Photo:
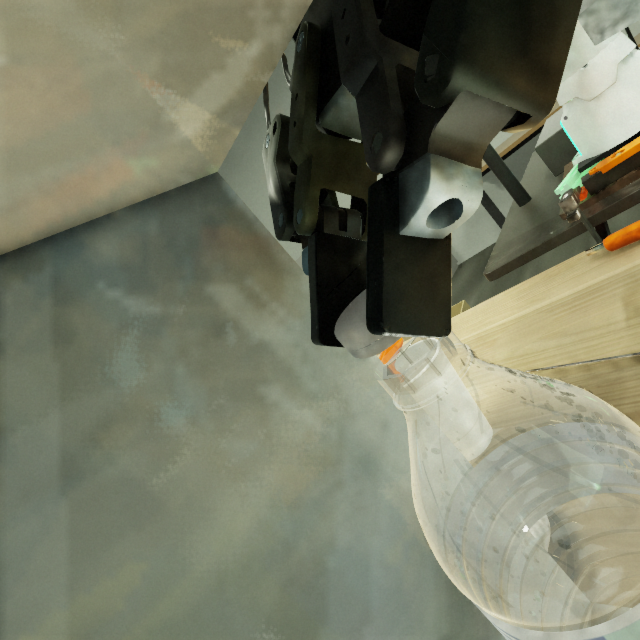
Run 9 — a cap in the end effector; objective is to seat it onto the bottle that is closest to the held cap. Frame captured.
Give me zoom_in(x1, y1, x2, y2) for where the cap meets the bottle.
zoom_in(300, 260, 480, 440)
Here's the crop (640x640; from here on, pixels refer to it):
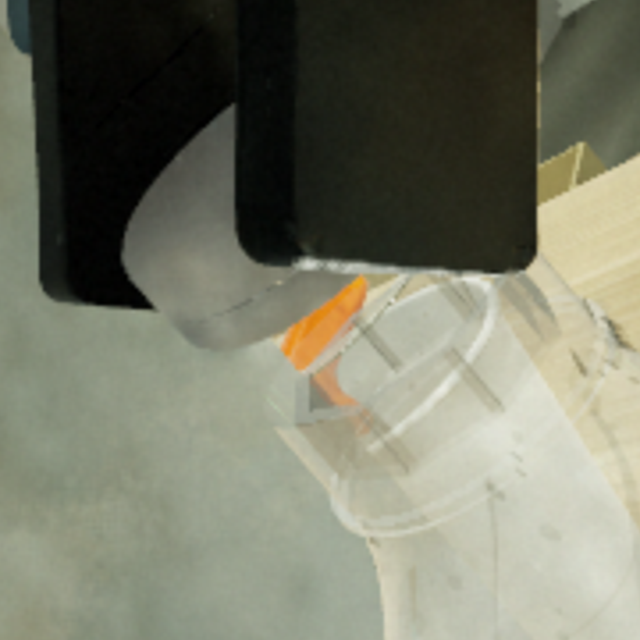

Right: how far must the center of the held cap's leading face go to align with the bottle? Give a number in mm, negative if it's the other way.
+0.4

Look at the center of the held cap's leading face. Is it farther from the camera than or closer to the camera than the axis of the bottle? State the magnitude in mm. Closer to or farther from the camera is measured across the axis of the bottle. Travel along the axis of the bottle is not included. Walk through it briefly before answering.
Bottom at (308, 234), bottle at (396, 330)
Gap along the axis ≈ 8.2 mm
Pushed straight on, it lands at (370, 308)
Its miss has a component of 33.4 px farther from the camera
Scale that way ≈ 3.91 px/mm
Offset = 33.4 / 3.91 = 8.5 mm
Final answer: 8.5 mm farther

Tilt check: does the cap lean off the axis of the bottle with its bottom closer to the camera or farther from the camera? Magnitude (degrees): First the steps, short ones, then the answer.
If it were straight, the cap would be seen about 77° from end-on
It's seen about 68° from end-on
Its top leans 77 - 68 = 9° closer to the camera, so its bottom points farther from the camera
Final answer: 9° farther
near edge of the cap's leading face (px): (352, 286)
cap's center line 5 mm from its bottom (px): (269, 192)
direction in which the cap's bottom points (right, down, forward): [0.67, 0.70, 0.25]
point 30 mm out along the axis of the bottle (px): (142, 31)
